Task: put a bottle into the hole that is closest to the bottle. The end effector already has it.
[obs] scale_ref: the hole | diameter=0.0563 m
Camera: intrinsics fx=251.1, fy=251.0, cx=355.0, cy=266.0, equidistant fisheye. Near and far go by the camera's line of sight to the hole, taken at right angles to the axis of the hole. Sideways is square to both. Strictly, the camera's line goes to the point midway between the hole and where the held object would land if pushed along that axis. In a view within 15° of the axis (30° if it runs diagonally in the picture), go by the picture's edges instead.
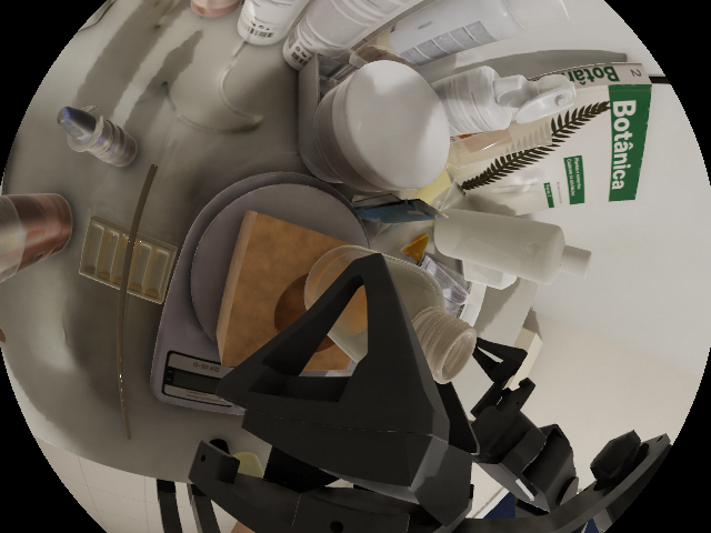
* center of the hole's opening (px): [317, 314]
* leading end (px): [343, 287]
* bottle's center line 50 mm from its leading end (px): [397, 320]
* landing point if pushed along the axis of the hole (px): [341, 286]
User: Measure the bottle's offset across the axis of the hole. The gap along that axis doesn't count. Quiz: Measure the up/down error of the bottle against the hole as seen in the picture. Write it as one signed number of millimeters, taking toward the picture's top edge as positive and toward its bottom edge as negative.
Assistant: +22.8 mm
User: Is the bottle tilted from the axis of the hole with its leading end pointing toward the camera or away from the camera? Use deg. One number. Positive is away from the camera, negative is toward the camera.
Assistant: -0.5
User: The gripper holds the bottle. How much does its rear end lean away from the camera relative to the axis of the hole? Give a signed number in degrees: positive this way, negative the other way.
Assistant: +0.5
